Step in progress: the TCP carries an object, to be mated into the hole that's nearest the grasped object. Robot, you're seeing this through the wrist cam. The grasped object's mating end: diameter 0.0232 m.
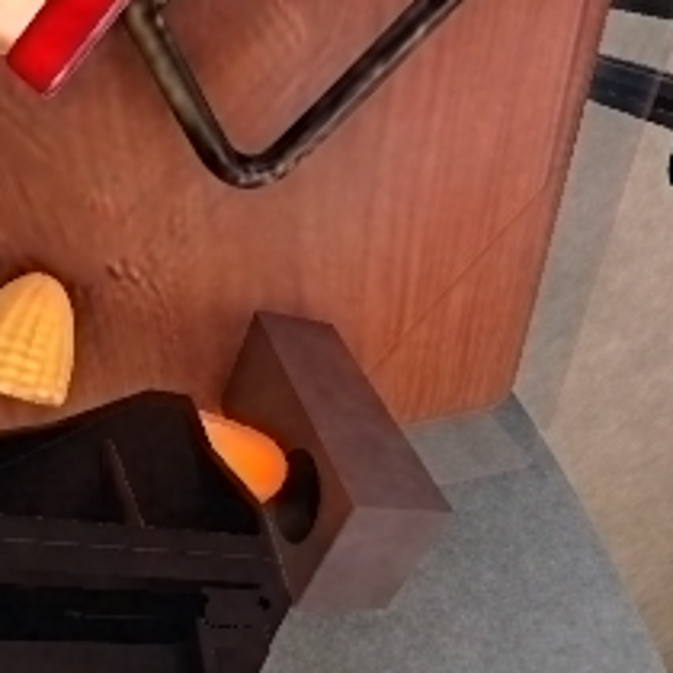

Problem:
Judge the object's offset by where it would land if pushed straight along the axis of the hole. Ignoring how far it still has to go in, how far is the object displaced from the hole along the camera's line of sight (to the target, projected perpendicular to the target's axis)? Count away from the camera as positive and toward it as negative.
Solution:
+3.7 mm
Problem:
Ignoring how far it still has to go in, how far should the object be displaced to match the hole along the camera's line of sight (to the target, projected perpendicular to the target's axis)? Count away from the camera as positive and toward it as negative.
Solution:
-3.7 mm
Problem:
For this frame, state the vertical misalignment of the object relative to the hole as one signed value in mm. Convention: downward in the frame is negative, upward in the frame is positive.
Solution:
+7.6 mm
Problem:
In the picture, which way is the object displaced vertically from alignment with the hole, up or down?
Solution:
Up
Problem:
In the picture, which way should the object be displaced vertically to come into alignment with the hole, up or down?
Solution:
Down
